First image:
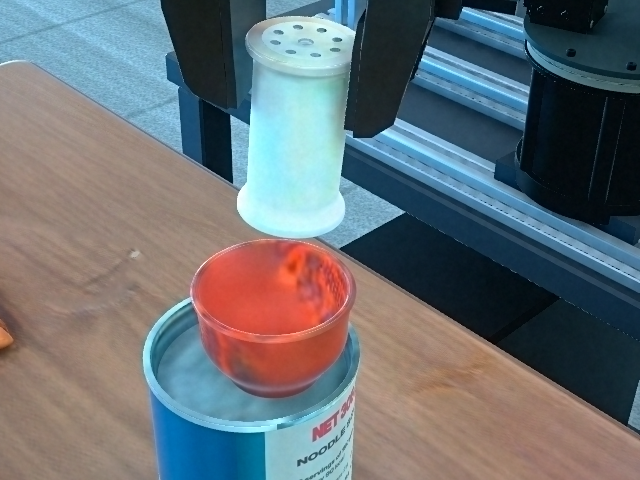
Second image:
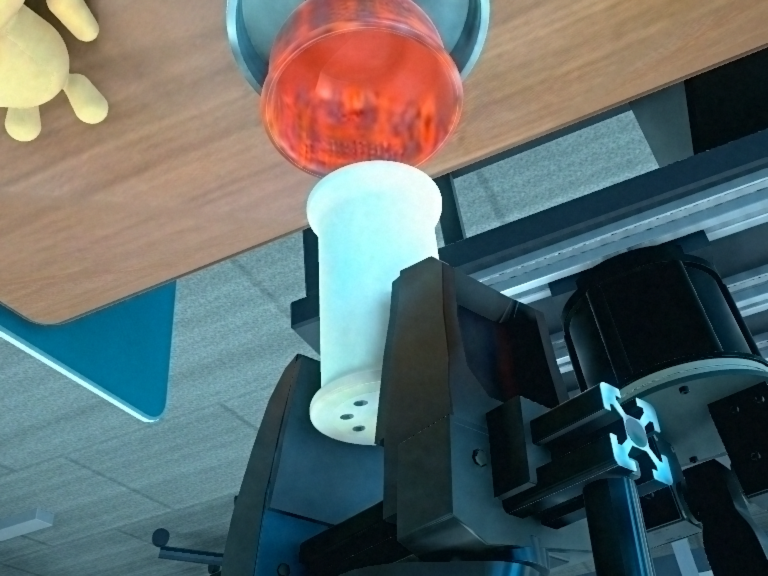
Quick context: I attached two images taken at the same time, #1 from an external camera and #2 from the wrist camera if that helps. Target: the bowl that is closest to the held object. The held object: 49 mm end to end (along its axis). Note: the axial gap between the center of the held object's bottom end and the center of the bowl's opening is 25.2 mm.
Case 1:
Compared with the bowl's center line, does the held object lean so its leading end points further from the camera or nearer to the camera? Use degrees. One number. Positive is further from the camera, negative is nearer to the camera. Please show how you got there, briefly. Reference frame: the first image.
If it were straight, the held object would be seen about 57° from end-on
It's seen about 56° from end-on
Its back end leans 57 - 56 = 1° nearer to the camera, so its leading end points further from the camera
So: +1
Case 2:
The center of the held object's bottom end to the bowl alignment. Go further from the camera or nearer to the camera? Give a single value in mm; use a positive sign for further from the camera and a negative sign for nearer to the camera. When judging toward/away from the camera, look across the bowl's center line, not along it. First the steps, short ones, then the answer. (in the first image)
The first image: leading end at [291, 207], bowl at [273, 285]
The second image: leading end at [374, 206], bowl at [363, 112]
Let g be the gap along the axis, d the offset away from the first image's camera, and s the offset to the right in the first image
s ≈ 5.1 mm
In the first image it looks 20.9 mm out along the axis: 0.79 g + 0.61 d - 0.01 s = 20.9
In the second image it looks -0.4 mm across the axis (right is positive): 0.93 d - 0.38 s = -0.4
Solving: g = 25.2 mm, d = 1.7 mm
So: -1.7
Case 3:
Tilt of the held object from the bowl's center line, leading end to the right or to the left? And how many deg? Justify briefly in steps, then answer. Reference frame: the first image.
Leading end at [291, 207]
30 mm back along its center line: [299, 109]
If it were straight, that would be at [290, 108]
The difference has a component of 9.2 px to the right
At about 3.95 px/mm, that's 9.2 / 3.95 = 2.3 mm
Its back end leans asin(2.3 / 30) = 4° that way, so its leading end points to the left
So: Left, 4°
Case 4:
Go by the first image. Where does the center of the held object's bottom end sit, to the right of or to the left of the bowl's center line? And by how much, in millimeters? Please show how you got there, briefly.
Leading end at [291, 207], bowl at [273, 285]
Gap along the axis ≈ 25.2 mm
Pushed straight in, it lands at [291, 281]
Its miss has a component of 17.8 px to the right
Scale that way ≈ 3.52 px/mm
Offset = 17.8 / 3.52 = 5.1 mm
So: Right, 5.1 mm
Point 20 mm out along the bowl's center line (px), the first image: [272, 226]
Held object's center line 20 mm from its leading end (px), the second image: [380, 282]
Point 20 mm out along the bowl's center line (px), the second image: [371, 172]
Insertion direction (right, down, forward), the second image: [-0.10, -0.79, 0.61]
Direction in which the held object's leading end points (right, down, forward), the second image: [-0.07, -0.83, 0.55]
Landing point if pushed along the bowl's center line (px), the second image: [364, 130]
